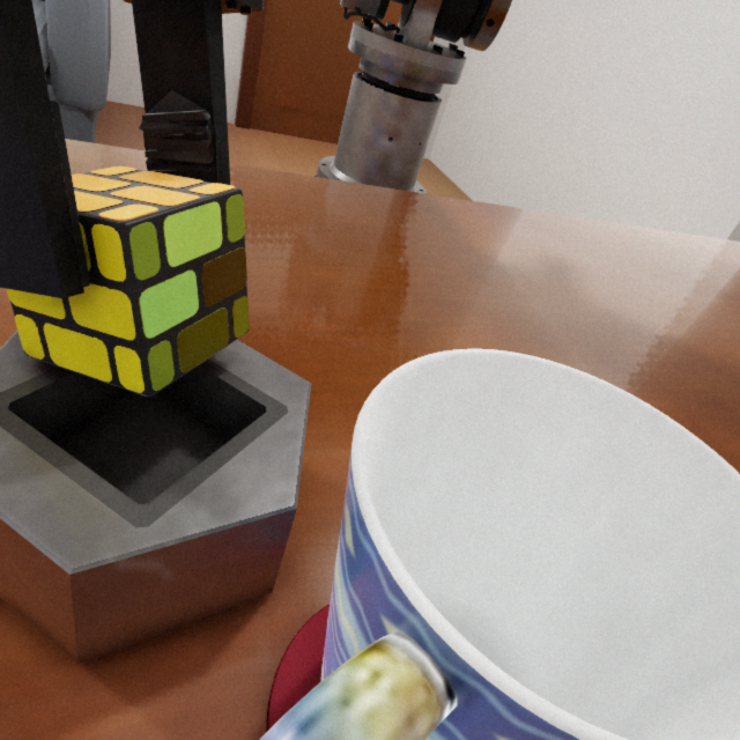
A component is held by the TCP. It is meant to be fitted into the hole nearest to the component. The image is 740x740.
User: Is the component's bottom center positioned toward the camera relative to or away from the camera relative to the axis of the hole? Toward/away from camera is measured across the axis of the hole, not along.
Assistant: away
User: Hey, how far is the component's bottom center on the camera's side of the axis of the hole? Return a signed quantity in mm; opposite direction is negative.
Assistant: -25.3
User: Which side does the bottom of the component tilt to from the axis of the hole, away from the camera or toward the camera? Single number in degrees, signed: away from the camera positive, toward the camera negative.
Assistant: -10
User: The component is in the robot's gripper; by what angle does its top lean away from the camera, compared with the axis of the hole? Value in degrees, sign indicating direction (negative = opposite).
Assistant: 10
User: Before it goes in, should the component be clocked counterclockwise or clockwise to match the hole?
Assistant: clockwise
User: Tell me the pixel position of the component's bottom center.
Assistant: (144, 343)
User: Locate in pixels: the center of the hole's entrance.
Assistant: (147, 407)
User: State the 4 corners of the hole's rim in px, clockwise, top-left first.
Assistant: (3, 405), (150, 335), (269, 409), (142, 507)
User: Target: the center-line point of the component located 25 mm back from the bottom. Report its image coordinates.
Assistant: (134, 275)
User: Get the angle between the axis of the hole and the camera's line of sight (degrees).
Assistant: 47
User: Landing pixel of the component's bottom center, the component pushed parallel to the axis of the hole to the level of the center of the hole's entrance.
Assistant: (144, 359)
